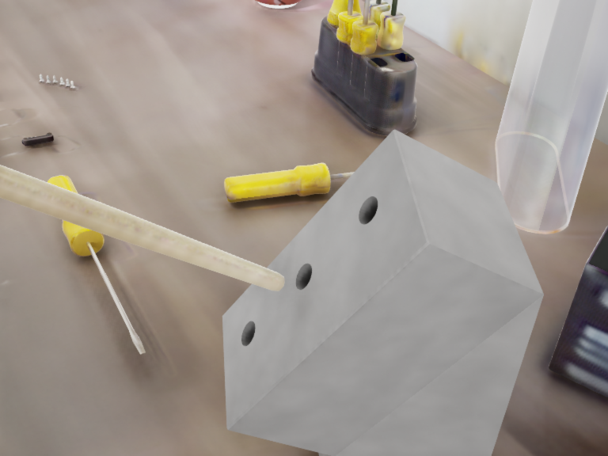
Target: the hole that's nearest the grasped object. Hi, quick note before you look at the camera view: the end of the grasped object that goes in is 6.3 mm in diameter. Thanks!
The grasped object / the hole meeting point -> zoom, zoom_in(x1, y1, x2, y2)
zoom_in(200, 210, 340, 350)
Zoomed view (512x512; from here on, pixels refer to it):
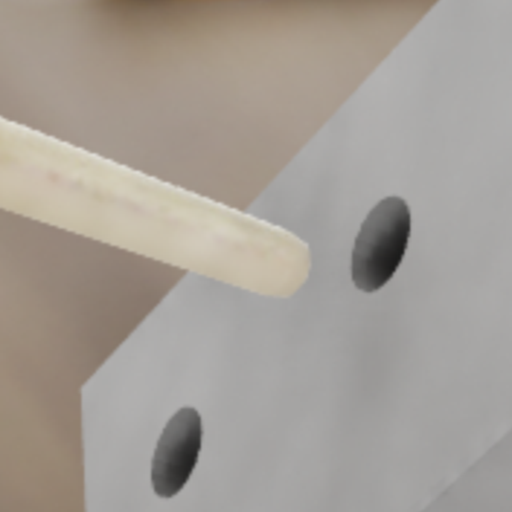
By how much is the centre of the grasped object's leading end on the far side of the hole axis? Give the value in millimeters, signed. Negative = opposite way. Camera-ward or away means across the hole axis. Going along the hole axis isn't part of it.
-1
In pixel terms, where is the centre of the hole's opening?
(380,243)
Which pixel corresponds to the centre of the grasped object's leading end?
(301,272)
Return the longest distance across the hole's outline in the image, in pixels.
102 px
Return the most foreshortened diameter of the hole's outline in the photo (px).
50 px
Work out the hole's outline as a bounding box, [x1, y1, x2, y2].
[351, 195, 410, 292]
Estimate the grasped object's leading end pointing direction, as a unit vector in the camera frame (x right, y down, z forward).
[0.82, 0.34, 0.46]
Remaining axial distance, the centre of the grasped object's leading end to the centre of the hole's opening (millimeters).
6 mm
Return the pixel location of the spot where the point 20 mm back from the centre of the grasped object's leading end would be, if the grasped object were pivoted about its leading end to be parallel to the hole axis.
(86,194)
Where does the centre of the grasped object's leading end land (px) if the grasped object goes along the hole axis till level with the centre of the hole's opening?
(367,296)
